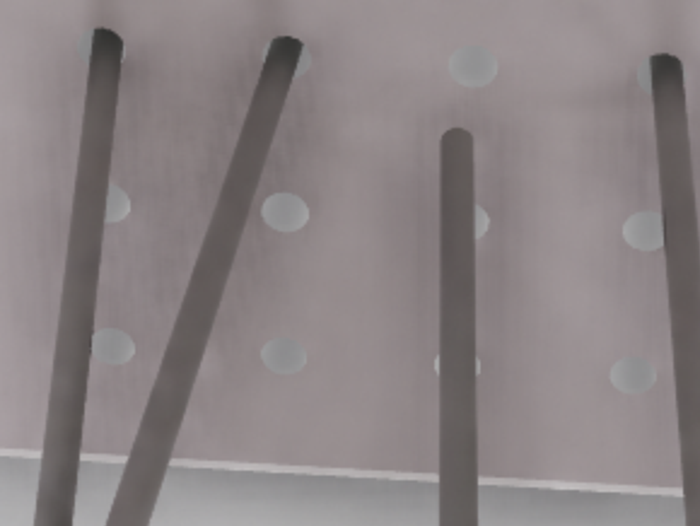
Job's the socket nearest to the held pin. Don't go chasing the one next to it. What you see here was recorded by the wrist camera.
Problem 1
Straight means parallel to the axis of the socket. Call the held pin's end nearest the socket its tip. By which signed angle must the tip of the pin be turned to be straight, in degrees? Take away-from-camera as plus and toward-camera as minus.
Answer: +8.8°

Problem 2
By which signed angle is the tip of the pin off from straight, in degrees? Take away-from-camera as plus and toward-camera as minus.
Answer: -8.8°

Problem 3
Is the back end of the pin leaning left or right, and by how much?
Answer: Right, 4.3°

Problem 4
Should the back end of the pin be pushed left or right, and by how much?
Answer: Left, 4.3°
